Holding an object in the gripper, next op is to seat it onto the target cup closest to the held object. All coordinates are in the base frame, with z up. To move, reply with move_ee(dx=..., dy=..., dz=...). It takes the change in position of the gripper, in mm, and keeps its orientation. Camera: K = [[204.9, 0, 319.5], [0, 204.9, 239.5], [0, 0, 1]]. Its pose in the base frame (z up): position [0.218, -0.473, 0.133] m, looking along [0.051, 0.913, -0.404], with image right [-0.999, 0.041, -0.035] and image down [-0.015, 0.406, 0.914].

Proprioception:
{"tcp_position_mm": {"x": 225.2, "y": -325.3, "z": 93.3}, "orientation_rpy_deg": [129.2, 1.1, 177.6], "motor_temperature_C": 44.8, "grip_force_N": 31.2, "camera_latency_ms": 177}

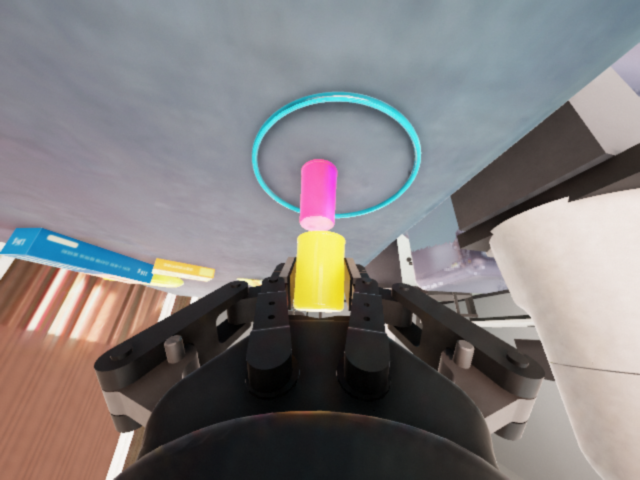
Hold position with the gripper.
move_ee(dx=0.0, dy=0.0, dz=0.0)
